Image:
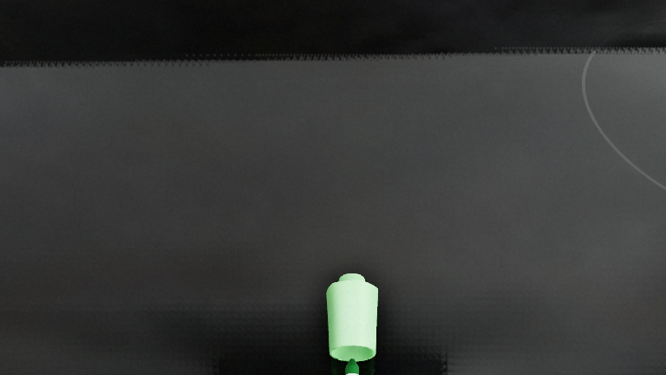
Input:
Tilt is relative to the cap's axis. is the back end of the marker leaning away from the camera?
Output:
no
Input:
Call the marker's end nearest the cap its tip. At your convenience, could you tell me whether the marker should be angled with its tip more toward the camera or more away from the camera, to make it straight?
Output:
Toward
